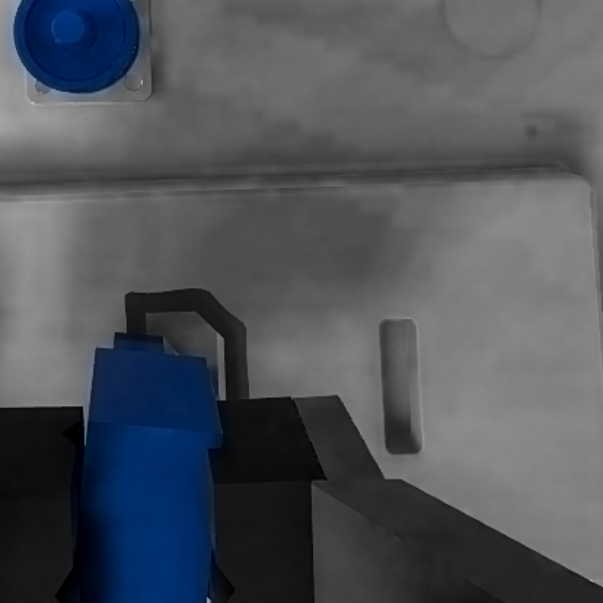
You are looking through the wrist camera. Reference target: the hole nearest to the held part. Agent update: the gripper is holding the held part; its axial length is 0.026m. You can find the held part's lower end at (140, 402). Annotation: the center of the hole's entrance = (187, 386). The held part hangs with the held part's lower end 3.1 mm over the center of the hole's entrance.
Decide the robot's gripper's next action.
Swing the held part's tail end 3.5° nearer to the camera, pivoting on its leading end. Move the held part 5.9 mm to the right. Then slide it straight in.
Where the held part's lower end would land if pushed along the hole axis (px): (140, 391)
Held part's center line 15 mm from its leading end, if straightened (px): (142, 463)
